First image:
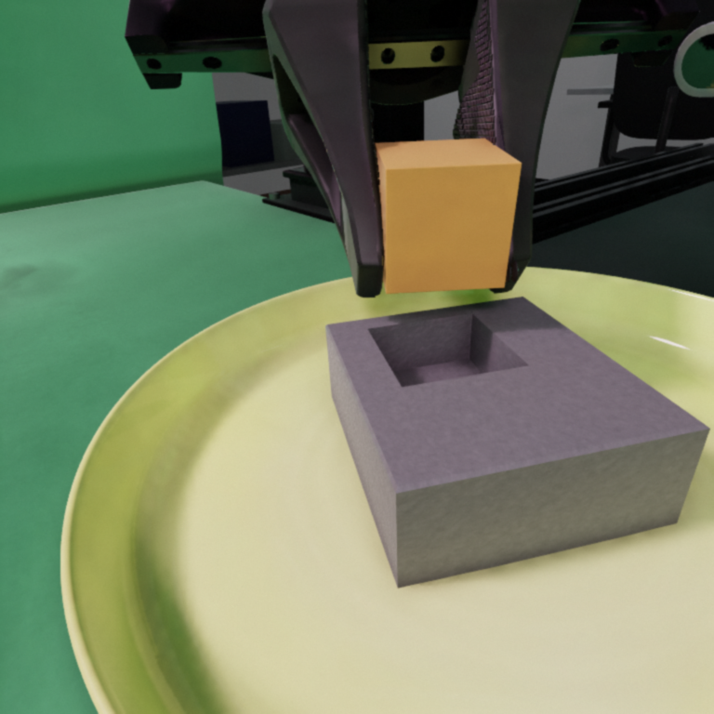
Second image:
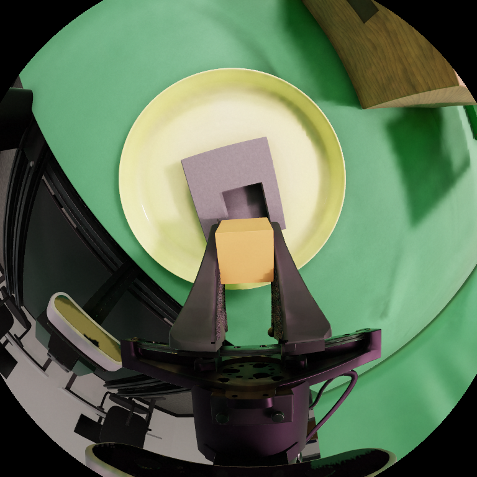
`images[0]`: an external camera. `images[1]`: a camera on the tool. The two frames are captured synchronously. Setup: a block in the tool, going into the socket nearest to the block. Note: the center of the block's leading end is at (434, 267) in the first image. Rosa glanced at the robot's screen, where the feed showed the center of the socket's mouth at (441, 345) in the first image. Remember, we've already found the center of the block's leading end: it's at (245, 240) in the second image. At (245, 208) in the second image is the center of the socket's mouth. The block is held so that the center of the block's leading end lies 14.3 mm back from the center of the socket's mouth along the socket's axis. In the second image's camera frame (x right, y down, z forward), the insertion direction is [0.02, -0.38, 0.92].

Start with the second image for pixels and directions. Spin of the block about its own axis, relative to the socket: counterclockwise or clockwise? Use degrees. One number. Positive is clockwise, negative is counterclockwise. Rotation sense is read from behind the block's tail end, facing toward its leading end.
10
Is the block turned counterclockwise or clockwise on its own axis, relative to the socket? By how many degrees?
10° clockwise
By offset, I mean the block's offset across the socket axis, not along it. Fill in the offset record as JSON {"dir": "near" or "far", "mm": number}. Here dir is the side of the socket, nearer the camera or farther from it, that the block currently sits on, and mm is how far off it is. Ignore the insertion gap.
{"dir": "far", "mm": 19}
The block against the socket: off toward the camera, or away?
away
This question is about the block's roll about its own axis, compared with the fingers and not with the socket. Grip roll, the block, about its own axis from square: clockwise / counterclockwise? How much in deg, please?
0°
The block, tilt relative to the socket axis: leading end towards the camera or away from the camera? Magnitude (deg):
4° away
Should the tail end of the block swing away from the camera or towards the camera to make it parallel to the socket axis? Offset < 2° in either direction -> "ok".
Away
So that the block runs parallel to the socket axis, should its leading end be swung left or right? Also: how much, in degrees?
1° left
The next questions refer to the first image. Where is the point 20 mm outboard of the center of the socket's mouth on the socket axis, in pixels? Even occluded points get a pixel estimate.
(444, 269)
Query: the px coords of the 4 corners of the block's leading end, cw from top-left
(375, 249), (474, 245), (504, 288), (385, 294)
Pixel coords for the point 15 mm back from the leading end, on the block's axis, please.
(437, 212)
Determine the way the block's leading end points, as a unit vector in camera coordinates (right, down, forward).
[0.03, 0.84, 0.54]
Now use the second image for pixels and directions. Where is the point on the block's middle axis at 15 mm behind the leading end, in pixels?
(245, 248)
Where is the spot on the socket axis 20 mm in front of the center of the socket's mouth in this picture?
(246, 215)
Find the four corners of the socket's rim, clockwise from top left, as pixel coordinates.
(218, 192), (262, 182), (271, 223), (230, 233)
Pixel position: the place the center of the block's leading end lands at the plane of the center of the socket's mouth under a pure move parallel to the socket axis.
(245, 232)
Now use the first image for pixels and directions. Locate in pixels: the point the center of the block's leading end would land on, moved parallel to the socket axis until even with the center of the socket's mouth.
(433, 315)
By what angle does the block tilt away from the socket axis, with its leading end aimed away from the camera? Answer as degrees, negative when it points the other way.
4
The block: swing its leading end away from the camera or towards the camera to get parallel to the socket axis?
Towards
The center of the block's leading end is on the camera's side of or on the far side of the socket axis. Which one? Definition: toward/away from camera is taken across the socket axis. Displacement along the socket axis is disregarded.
Far side
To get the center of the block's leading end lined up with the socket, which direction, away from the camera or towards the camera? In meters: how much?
0.019 m towards
